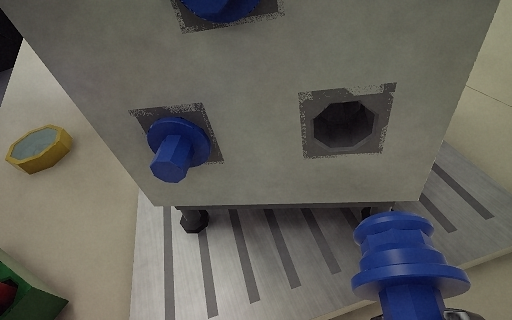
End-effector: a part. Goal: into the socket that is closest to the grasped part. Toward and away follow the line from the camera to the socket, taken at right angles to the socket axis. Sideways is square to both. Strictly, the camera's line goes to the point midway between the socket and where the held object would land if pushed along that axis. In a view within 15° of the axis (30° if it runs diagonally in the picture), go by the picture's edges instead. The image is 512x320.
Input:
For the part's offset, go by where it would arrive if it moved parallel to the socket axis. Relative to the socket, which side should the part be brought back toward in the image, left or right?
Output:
Left
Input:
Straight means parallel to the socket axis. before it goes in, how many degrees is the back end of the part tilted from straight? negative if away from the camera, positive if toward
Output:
-6°
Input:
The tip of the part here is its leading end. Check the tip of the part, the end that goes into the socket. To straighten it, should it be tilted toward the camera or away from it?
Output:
Away from it
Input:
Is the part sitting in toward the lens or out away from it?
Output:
out
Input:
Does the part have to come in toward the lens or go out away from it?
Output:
in
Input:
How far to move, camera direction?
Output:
7 mm toward the camera.
